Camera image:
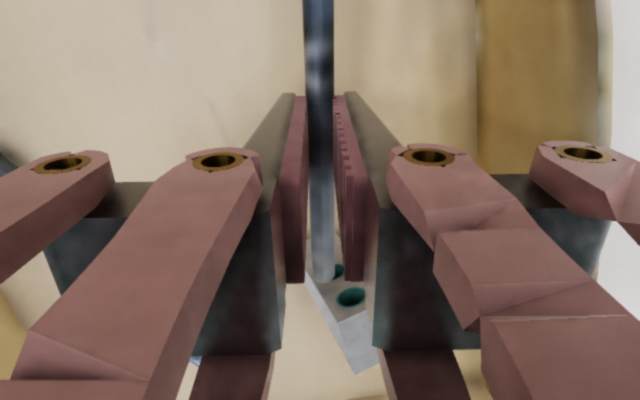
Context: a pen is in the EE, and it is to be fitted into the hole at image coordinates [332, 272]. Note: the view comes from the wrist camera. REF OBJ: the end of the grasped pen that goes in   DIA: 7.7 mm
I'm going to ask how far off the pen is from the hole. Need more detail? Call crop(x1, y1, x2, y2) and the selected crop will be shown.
crop(220, 150, 380, 310)
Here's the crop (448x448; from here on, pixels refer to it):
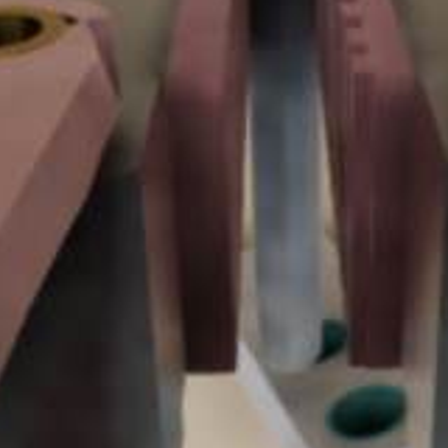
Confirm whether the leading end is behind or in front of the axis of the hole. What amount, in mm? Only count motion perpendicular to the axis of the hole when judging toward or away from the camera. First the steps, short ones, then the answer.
Leading end at (289,356), hole at (316,342)
Gap along the axis ≈ 3.3 mm
Pushed straight in, it lands at (297,378)
Its miss has a component of 28.3 px toward the viewer
Scale that way ≈ 4.43 px/mm
Offset = 28.3 / 4.43 = 6.4 mm
Answer: 6.4 mm in front
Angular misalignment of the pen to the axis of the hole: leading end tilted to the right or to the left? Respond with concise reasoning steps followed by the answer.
Leading end at (289,356)
30 mm back along its center line: (285,130)
If it were straight, that would be at (214,133)
The difference has a component of 67.2 px to the right
At about 9.18 px/mm, that's 67.2 / 9.18 = 7.3 mm
Its rear end leans asin(7.3 / 30) = 14° that way, so its leading end points to the left
Answer: Left
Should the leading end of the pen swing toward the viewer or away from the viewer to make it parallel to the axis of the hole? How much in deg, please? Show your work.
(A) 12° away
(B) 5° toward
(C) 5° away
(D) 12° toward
If it were straight, the pen would be seen about 58° from end-on
It's seen about 53° from end-on
Its rear end leans 58 - 53 = 5° toward the viewer, so its leading end points away from the viewer
Answer: B
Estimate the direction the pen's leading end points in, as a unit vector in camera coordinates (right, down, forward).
[0.02, 0.90, 0.44]
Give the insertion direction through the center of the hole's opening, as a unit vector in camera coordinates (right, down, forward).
[0.28, 0.89, 0.36]
